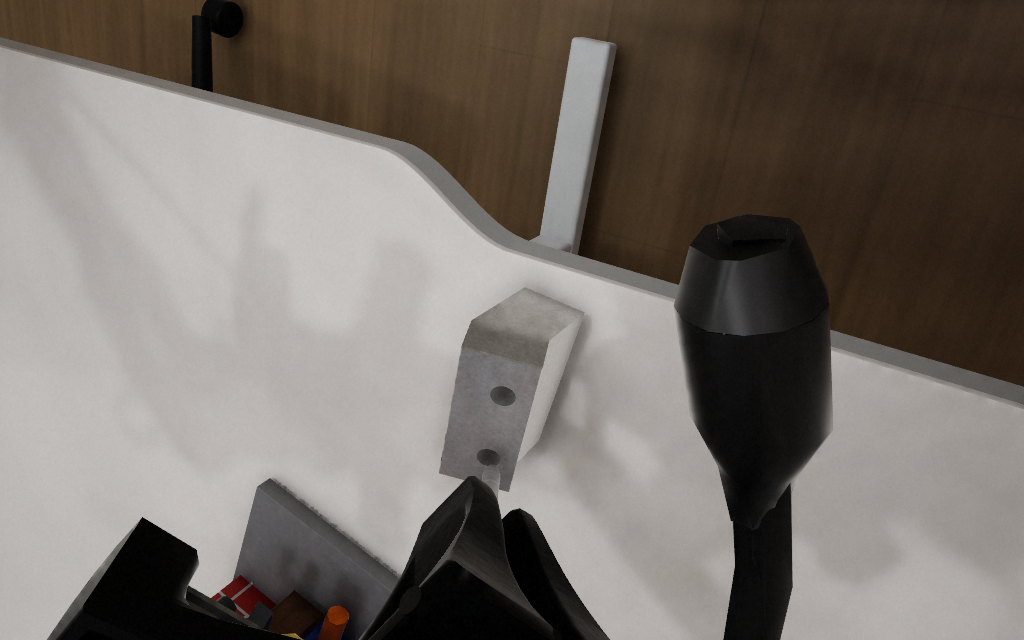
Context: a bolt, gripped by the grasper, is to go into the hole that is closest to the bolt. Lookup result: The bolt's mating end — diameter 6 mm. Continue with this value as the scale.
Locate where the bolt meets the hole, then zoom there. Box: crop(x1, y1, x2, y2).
crop(440, 410, 540, 510)
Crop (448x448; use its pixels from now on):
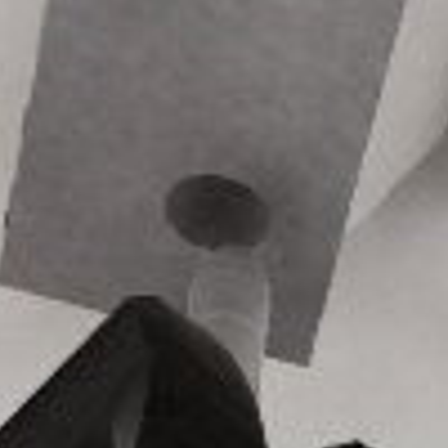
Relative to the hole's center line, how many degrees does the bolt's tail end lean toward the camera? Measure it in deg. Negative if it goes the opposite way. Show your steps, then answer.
Leading end at [235, 256]
10 mm back along its center line: [223, 344]
If it were straight, that would be at [207, 356]
The difference has a component of 14.2 px toward the camera
At about 9.04 px/mm, that's 14.2 / 9.04 = 1.6 mm
Its tail end leans asin(1.6 / 10) = 9° that way, so its leading end points away from the camera
Final answer: 9
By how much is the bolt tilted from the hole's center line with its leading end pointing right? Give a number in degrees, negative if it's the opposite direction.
-5
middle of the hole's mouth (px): [216, 214]
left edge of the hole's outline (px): [164, 198]
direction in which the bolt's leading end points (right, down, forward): [0.06, -0.48, 0.88]
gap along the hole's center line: 3.6 mm
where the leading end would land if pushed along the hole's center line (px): [245, 221]
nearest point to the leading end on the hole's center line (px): [207, 248]
